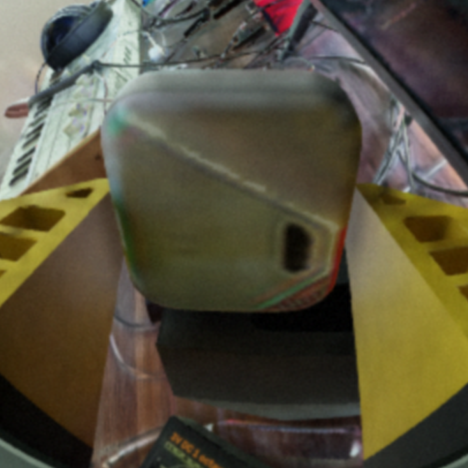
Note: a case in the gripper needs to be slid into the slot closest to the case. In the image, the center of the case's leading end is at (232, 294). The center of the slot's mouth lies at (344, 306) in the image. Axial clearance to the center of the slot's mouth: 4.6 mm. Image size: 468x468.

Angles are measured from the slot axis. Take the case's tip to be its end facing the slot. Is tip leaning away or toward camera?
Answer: toward
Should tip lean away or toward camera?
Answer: away
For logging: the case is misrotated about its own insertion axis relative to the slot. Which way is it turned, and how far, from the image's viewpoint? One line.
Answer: counterclockwise 3 degrees
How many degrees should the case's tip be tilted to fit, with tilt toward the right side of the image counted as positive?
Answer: -3°
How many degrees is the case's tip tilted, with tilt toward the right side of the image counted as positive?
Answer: 3°
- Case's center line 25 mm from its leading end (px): (232, 231)
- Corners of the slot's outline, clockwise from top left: (252, 281), (424, 280), (434, 325), (249, 330)
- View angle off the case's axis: 38°
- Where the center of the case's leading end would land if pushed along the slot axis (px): (232, 302)
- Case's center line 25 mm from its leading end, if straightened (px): (234, 242)
